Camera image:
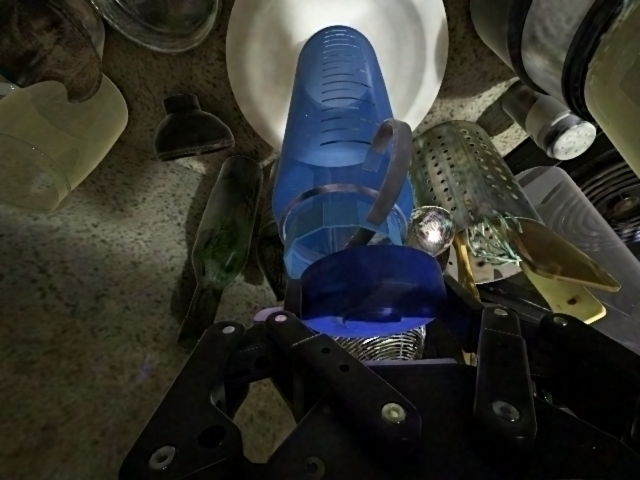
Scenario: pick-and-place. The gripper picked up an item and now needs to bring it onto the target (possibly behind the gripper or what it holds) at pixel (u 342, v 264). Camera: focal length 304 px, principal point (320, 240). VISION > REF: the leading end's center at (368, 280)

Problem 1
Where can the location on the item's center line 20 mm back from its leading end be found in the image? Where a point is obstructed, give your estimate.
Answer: (373, 316)
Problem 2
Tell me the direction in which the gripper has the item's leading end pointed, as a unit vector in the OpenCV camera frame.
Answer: [-0.03, -0.82, 0.57]
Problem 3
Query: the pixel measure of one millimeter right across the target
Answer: 1.8
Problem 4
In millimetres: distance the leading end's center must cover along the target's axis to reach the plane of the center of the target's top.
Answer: 11.6 mm
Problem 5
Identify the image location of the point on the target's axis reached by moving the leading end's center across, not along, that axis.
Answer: (343, 282)
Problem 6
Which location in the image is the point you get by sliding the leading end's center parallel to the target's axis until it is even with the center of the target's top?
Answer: (366, 262)
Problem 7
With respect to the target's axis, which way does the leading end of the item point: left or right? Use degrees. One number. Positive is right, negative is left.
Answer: -1
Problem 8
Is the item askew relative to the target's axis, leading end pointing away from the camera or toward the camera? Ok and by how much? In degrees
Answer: Toward, 5°
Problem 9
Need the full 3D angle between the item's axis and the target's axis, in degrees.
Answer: 5°
